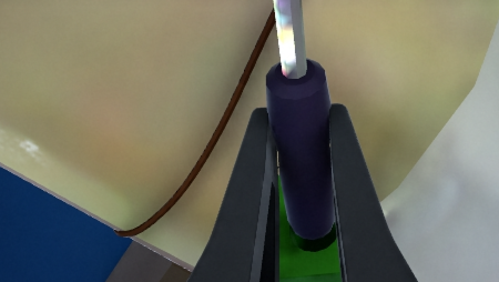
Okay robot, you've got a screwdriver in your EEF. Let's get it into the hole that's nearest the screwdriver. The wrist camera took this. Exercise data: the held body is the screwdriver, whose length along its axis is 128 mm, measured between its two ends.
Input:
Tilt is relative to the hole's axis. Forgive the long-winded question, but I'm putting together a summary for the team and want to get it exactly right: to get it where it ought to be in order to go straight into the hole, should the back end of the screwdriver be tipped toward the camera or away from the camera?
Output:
Toward
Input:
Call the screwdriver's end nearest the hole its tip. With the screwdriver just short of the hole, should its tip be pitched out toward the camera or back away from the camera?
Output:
Back away from the camera
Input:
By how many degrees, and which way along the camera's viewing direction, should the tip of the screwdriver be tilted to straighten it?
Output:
4° away from the camera
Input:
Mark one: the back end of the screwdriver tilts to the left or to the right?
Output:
right
